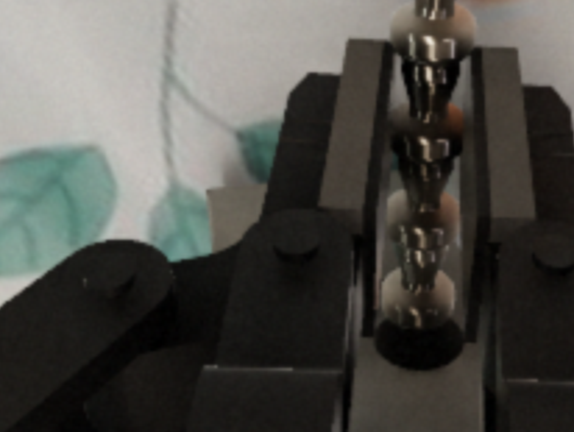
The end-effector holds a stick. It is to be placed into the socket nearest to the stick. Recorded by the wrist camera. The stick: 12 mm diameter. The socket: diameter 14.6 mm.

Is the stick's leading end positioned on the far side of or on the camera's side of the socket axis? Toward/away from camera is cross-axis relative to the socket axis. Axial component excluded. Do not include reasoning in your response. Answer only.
far side

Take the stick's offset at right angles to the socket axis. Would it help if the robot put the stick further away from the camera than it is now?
No

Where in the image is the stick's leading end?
(417, 310)

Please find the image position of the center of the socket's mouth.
(419, 338)

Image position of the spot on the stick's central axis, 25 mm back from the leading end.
(424, 183)

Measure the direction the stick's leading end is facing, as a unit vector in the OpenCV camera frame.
[-0.06, 0.83, 0.55]

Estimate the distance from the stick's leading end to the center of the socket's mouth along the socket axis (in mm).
1.4

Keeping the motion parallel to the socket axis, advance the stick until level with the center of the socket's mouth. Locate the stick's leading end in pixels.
(416, 317)
